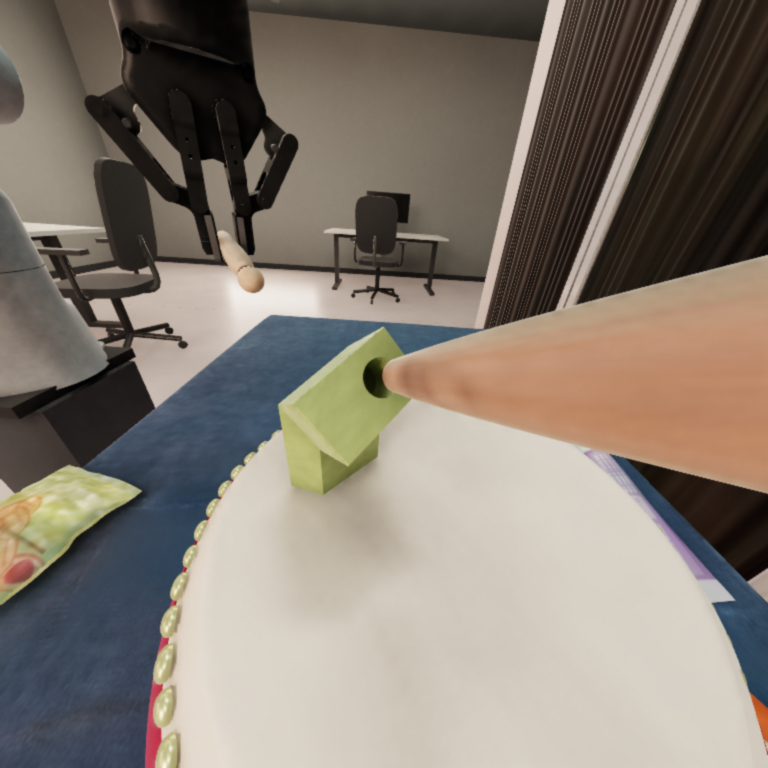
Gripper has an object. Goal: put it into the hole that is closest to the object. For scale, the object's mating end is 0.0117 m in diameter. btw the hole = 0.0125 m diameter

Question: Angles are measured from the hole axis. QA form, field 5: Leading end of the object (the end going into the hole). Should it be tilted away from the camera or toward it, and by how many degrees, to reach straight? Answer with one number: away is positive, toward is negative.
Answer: -7°
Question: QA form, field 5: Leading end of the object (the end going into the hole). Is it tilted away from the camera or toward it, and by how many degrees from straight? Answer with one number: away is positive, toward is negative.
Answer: 7°
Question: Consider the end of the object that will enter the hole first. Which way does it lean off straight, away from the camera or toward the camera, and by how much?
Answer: Away from the camera, 7°
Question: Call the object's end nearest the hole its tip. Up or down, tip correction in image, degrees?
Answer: Down 4°
